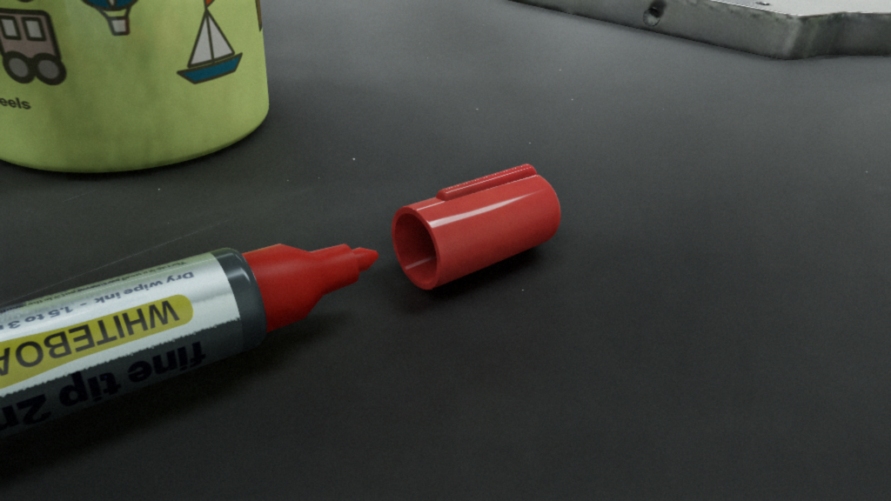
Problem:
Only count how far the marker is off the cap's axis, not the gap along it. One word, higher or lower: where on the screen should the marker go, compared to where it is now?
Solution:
lower

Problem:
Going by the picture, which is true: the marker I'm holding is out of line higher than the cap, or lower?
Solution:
higher

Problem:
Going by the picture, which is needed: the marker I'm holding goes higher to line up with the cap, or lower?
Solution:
lower

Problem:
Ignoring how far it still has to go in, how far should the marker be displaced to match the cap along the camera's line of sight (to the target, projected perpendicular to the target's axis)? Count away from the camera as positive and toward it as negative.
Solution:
+2.7 mm

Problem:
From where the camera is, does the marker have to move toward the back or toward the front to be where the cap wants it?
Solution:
back
